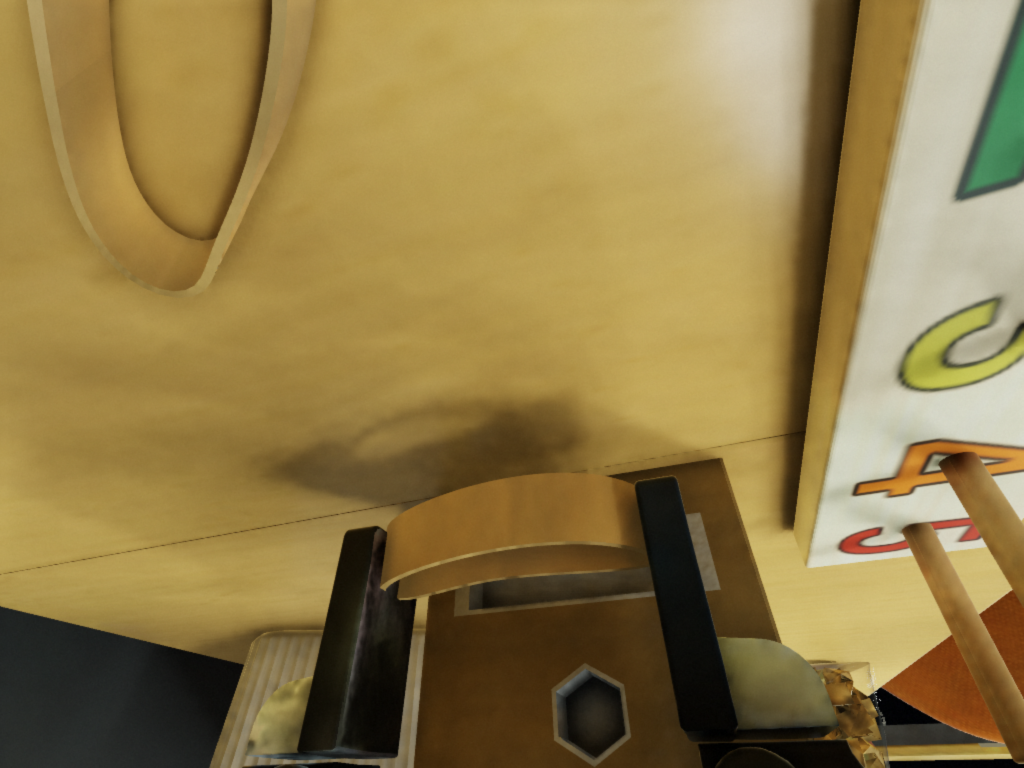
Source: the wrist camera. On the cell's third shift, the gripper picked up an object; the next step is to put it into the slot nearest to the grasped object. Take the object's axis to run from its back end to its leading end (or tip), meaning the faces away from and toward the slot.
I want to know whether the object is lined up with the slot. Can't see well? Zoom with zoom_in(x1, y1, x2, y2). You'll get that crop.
zoom_in(370, 298, 840, 768)
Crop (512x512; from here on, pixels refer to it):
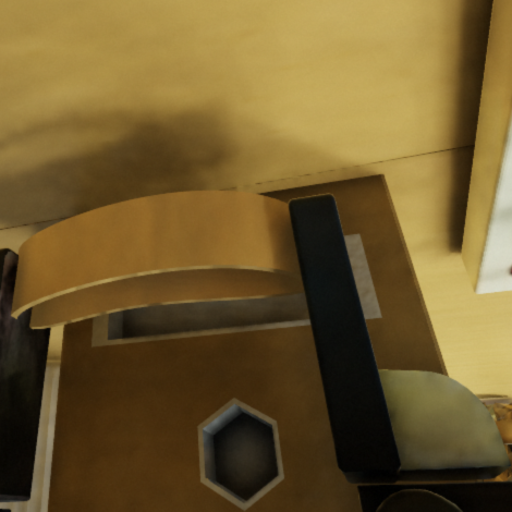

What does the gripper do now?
Move the object 6 mm right and 8 mm up in the image. Then push it straight in.

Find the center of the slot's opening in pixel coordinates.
(224, 290)

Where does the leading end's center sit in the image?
(161, 277)

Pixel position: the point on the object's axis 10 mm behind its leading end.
(143, 257)

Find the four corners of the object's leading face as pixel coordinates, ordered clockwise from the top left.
(36, 266), (296, 223), (311, 292), (29, 330)

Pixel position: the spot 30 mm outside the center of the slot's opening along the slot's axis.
(193, 241)

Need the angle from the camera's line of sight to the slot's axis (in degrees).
21.2

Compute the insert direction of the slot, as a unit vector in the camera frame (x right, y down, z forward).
[0.30, 0.60, 0.74]

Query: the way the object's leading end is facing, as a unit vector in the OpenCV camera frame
[0.30, 0.60, 0.74]

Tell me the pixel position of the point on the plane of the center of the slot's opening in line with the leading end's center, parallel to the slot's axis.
(202, 327)
